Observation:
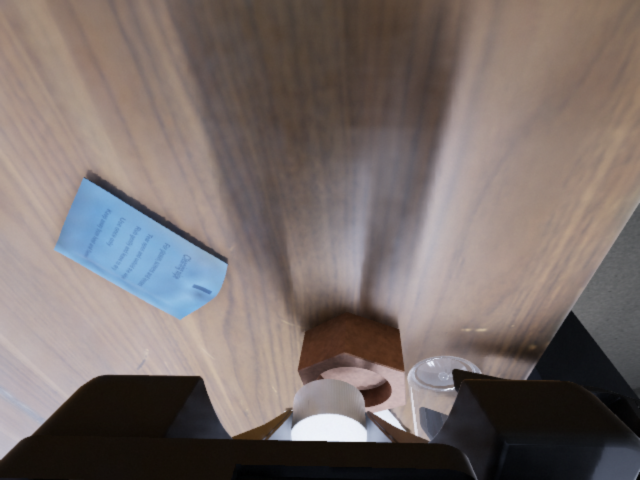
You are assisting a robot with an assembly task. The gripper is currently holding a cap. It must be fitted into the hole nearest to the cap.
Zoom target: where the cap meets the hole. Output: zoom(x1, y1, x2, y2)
zoom(210, 260, 430, 480)
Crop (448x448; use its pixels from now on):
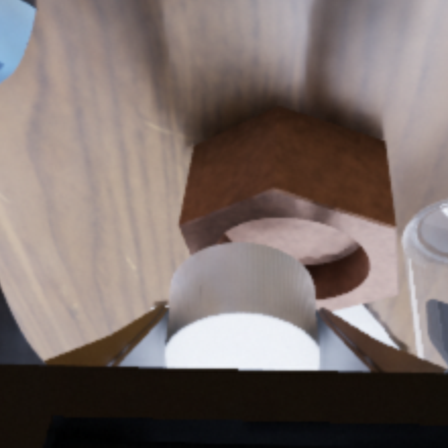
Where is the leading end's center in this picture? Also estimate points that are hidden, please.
[242, 292]
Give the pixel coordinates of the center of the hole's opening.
[291, 262]
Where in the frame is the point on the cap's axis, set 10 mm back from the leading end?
[242, 331]
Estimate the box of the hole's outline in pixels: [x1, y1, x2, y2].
[214, 217, 370, 300]
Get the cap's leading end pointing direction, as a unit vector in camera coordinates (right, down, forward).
[0.03, -0.43, 0.90]
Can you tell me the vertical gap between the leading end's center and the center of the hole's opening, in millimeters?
12.2
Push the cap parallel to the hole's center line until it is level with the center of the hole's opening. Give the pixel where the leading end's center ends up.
[246, 246]
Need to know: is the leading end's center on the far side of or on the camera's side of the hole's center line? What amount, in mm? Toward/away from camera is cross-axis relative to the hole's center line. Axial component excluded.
5.6 mm to the camera's side
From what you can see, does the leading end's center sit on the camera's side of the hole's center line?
yes
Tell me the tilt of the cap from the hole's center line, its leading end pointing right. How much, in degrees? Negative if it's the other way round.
-6
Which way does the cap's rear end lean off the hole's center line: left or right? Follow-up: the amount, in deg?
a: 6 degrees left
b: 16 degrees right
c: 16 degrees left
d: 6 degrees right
d
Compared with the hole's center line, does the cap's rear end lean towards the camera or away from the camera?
towards
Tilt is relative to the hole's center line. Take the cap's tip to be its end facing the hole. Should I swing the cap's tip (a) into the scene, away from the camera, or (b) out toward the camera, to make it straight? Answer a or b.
b
